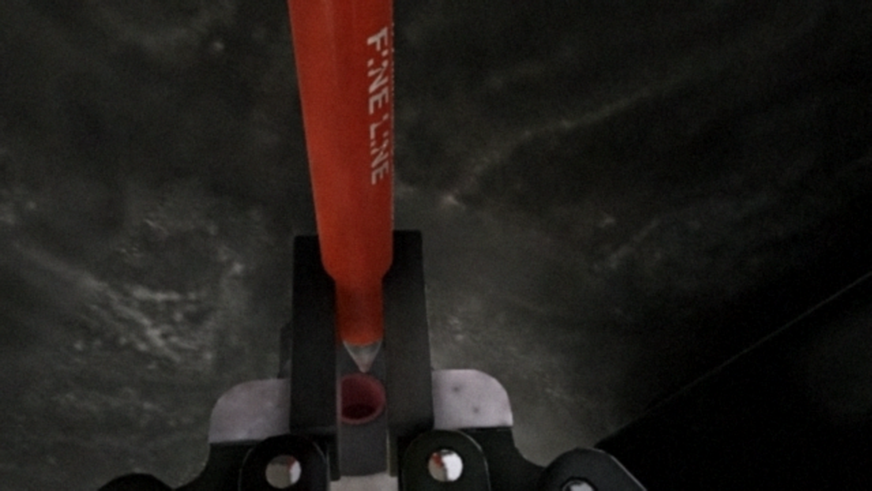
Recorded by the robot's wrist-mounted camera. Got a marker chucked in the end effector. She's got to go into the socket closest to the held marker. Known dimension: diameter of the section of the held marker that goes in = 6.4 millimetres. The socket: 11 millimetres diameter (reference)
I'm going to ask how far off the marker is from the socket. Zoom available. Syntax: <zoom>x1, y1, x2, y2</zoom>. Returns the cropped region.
<zoom>280, 220, 520, 460</zoom>
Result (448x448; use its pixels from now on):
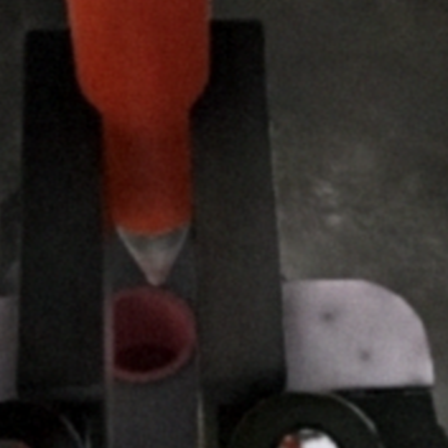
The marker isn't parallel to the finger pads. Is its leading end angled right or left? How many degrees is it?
1° right
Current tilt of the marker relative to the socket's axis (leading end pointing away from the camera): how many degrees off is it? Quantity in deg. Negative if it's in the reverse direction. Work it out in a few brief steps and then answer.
If it were straight, the marker would be seen about 34° from end-on
It's seen about 26° from end-on
Its rear end leans 34 - 26 = 8° closer to the camera, so its leading end points farther from the camera
Answer: +8
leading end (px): x=157, y=280
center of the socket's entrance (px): x=141, y=332
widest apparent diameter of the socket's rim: 93 px
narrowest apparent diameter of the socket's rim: 78 px
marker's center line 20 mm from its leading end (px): x=151, y=195
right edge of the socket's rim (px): x=188, y=329
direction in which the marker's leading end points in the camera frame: [-0.04, 0.57, 0.82]
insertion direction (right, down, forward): [-0.04, 0.68, 0.73]
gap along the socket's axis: 10.6 mm
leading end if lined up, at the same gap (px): x=138, y=282
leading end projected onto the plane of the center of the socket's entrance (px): x=159, y=330
